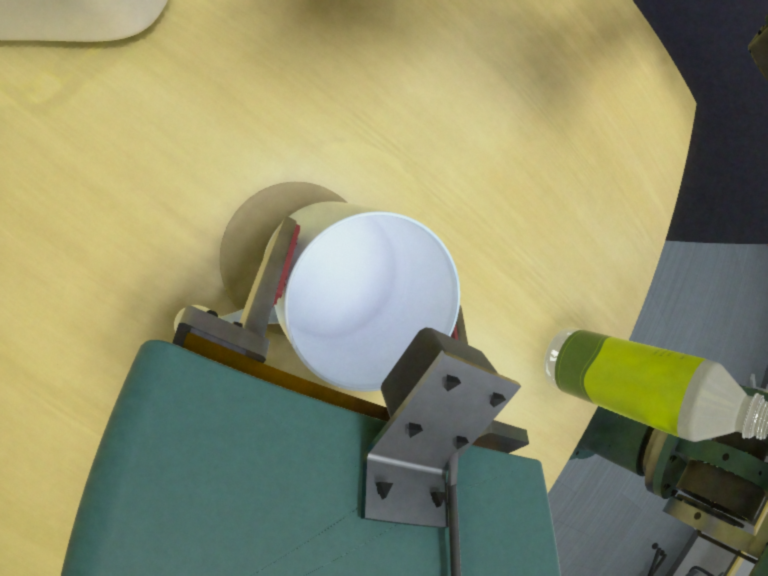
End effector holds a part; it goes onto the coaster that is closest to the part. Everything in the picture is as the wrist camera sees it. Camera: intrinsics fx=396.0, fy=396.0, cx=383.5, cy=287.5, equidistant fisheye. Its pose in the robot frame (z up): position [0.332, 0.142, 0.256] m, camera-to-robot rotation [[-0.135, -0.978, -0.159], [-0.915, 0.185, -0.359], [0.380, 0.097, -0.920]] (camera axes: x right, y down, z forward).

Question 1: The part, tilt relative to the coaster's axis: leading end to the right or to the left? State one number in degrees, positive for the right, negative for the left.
3

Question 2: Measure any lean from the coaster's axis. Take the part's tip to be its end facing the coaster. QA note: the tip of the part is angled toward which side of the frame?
Right

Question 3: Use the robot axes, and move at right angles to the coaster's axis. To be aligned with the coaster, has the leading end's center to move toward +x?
yes

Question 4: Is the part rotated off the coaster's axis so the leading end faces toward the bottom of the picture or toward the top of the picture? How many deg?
up, 6°

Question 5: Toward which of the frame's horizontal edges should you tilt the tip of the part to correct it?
Toward the bottom edge

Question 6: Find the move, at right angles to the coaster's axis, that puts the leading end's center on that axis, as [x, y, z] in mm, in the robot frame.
[9.9, 17.4, 0.0]

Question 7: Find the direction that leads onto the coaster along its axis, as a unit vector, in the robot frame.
[0.00, 0.00, -1.00]

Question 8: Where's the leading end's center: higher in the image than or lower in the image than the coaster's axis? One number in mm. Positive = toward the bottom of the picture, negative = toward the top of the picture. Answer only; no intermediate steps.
7.2

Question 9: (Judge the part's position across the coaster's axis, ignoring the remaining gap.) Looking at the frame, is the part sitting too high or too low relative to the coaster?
Too low

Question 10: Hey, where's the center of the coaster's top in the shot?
(297, 259)

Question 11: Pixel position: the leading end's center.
(330, 270)

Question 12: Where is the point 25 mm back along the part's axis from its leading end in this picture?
(340, 277)

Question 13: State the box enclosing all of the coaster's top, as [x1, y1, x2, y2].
[220, 181, 370, 336]

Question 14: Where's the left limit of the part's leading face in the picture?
(261, 272)

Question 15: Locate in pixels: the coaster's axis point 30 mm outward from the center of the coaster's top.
(306, 260)

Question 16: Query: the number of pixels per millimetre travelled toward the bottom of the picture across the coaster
1.6

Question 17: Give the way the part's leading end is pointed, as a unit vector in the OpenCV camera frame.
[-0.34, -0.20, 0.92]

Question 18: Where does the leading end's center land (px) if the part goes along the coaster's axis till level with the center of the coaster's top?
(325, 269)

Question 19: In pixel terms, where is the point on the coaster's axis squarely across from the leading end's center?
(301, 259)

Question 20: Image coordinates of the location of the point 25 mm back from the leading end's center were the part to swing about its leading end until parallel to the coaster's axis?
(342, 273)
